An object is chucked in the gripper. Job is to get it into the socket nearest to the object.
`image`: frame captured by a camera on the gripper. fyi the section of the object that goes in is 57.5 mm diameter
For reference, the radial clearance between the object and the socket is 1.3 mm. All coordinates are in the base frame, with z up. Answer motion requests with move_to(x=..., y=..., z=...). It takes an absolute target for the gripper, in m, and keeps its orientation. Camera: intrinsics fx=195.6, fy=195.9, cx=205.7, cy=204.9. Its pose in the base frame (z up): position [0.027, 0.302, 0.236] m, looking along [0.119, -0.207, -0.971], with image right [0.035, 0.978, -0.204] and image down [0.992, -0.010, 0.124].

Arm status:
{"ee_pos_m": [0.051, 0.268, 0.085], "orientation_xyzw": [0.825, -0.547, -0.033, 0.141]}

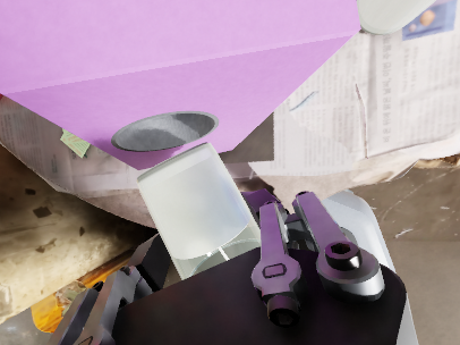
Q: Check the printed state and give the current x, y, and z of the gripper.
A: [0.051, 0.268, 0.085]
